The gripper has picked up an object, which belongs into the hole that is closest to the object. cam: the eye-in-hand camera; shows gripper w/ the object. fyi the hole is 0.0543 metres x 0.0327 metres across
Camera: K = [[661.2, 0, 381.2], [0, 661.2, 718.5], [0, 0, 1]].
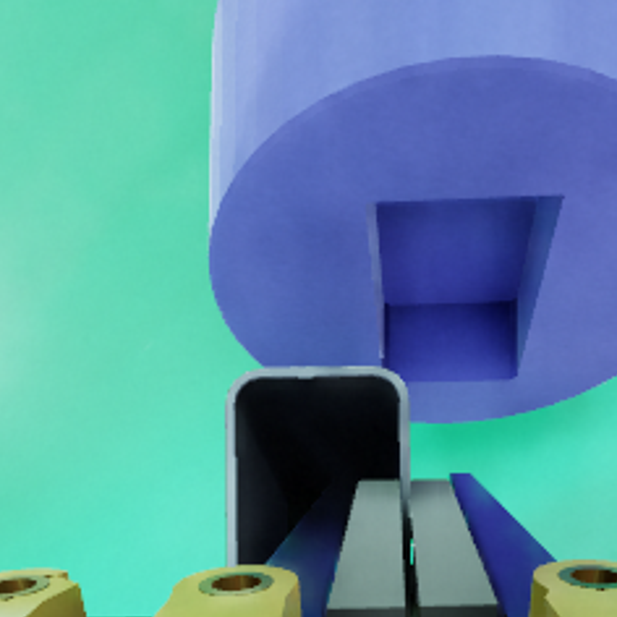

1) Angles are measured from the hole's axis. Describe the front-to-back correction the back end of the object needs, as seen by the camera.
Leaning toward the camera
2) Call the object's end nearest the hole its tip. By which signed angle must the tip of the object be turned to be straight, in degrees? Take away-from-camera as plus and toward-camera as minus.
+2°
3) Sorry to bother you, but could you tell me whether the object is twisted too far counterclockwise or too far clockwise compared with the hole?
Clockwise
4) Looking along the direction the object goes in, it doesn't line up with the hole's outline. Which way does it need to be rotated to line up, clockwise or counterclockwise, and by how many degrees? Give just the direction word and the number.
counterclockwise 2
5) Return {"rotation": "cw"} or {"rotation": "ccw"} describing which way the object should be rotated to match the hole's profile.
{"rotation": "ccw"}
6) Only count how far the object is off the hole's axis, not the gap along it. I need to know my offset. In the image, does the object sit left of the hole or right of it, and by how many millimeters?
Left of it, 25 mm
